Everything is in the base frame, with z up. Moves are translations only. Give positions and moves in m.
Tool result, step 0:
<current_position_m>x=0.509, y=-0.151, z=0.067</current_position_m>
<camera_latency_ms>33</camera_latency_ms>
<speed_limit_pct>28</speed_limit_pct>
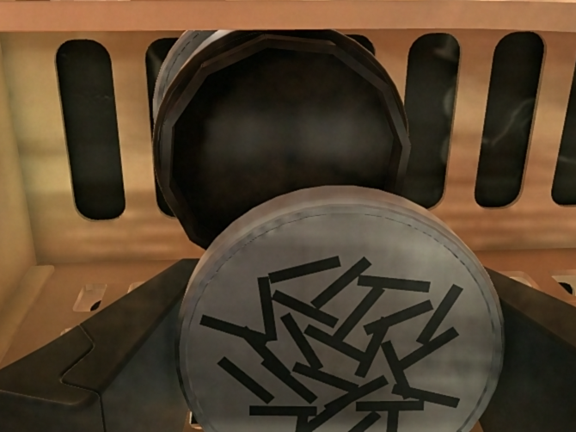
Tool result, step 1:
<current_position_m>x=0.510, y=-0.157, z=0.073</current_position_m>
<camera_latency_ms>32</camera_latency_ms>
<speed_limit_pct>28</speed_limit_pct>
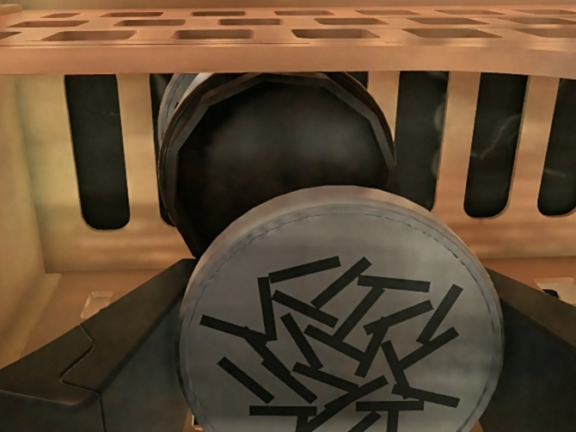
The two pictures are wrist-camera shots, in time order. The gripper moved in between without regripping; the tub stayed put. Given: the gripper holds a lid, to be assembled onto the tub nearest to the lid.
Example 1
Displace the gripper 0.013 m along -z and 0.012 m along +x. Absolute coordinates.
x=0.522, y=-0.157, z=0.060
